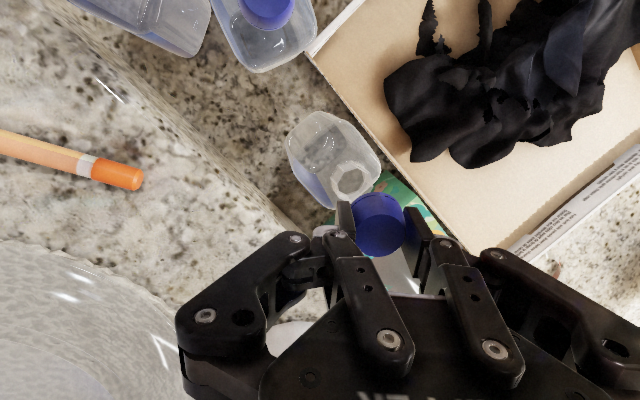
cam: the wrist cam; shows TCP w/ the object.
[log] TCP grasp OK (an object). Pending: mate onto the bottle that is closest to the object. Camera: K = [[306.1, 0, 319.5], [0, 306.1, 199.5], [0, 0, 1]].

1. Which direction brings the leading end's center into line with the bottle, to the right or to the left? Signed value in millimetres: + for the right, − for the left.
-3
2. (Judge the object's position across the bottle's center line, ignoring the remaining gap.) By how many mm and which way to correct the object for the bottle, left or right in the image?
3 mm left
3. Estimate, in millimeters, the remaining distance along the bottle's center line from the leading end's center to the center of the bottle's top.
31 mm
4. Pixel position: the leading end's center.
(373, 216)
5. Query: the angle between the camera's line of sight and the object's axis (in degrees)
29
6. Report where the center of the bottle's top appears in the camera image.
(354, 185)
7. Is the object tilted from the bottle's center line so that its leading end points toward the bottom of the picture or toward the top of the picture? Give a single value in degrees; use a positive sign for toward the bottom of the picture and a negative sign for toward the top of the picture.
-5
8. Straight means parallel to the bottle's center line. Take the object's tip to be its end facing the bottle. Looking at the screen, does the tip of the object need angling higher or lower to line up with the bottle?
Lower
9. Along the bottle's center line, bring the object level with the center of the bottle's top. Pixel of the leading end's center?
(358, 198)
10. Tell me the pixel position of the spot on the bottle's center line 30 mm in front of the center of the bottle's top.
(368, 200)
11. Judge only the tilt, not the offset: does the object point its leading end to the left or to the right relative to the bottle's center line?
Right
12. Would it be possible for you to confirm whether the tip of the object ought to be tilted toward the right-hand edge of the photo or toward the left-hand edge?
It ought to be tilted toward the left-hand edge.
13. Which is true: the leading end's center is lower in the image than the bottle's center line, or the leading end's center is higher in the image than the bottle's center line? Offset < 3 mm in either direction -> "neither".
Lower
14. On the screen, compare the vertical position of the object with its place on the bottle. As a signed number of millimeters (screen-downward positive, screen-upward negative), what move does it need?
-9 mm
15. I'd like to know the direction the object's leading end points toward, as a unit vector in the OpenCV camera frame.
[0.02, -0.41, 0.91]
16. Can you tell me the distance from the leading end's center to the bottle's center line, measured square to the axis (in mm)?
10
